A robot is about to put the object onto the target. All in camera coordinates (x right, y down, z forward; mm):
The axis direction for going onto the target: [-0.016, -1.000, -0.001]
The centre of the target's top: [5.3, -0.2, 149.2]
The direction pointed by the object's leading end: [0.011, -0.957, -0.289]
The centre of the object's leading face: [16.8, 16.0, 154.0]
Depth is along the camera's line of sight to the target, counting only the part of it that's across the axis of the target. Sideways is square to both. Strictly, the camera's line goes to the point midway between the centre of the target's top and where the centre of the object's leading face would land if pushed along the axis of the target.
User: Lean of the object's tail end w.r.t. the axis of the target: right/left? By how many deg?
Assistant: 3° left

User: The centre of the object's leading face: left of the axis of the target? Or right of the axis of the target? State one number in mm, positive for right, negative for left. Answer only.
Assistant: 10.9

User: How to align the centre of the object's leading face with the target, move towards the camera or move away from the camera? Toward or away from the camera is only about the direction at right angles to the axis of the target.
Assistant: towards

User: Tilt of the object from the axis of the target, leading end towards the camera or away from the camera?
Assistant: towards
